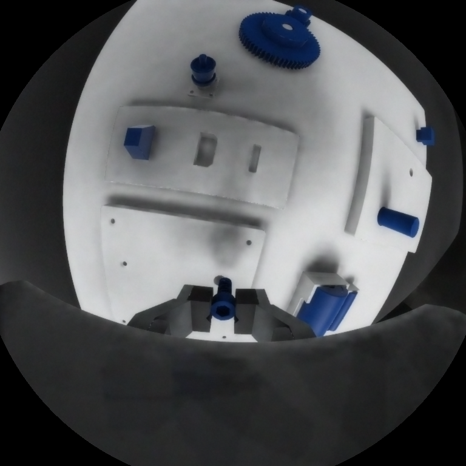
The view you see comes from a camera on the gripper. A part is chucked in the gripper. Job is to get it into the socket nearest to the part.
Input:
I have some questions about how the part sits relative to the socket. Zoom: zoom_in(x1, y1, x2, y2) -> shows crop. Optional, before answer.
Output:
zoom_in(160, 230, 260, 330)
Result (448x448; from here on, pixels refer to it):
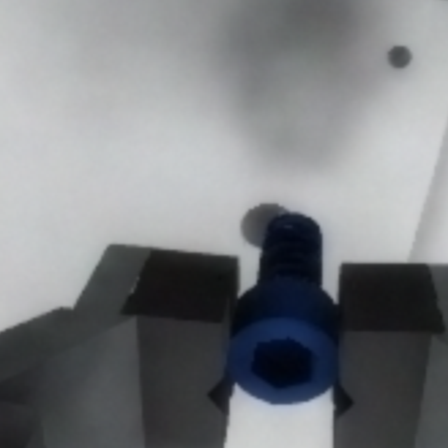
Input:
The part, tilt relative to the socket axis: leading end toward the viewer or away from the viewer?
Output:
away
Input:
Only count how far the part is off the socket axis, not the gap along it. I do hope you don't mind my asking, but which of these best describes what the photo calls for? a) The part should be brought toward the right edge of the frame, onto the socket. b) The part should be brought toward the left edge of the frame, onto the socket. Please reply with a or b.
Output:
b
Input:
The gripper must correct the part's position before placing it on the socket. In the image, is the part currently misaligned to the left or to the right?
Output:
To the right
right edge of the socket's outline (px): (295, 223)
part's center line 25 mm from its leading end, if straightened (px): (312, 356)
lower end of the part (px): (293, 236)
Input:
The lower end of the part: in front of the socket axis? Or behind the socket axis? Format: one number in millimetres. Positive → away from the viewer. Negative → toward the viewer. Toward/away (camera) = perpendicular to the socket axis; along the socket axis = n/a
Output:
-4.6
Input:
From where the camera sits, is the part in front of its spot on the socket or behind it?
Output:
in front
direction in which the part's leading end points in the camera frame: [0.00, -0.23, 0.97]
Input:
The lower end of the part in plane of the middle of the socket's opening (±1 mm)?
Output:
no
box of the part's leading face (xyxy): [263, 210, 322, 260]
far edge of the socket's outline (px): (271, 248)
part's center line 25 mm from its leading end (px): (284, 345)
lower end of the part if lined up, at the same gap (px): (272, 265)
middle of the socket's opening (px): (268, 227)
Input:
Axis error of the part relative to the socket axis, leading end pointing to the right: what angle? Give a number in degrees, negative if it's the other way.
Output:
6
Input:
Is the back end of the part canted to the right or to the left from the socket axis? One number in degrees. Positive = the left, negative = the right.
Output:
6
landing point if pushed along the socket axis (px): (287, 198)
